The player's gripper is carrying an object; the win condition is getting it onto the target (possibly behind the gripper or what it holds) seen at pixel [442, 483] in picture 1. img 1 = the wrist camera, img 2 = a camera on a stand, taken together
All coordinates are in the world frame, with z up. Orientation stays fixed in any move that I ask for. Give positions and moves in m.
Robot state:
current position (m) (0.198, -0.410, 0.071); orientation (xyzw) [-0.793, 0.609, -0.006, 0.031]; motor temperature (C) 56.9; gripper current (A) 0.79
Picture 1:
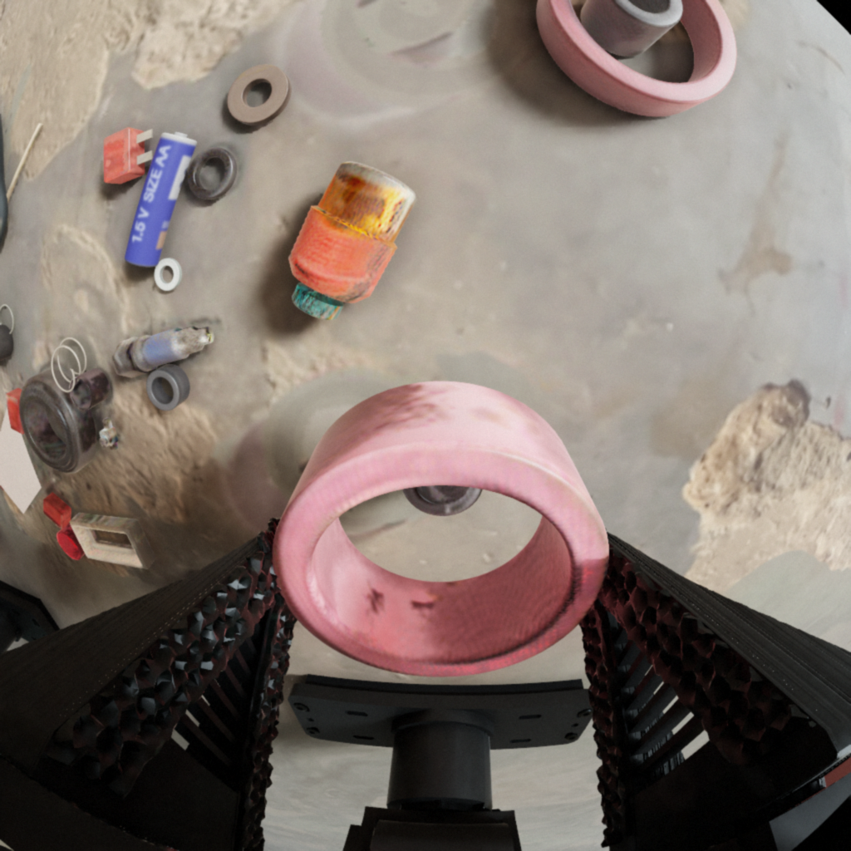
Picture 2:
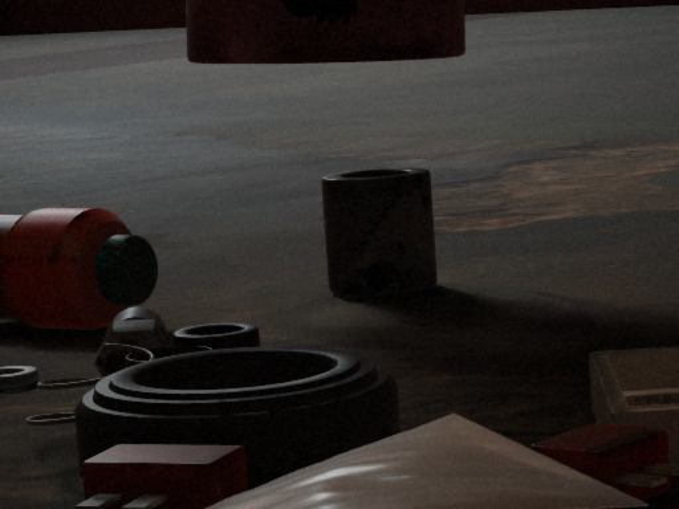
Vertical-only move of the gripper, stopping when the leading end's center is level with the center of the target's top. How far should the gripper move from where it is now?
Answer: (0.000, 0.000, -0.030)

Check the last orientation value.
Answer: [-0.793, 0.609, -0.006, 0.031]

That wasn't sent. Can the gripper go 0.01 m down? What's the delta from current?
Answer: (0.000, 0.000, -0.010)
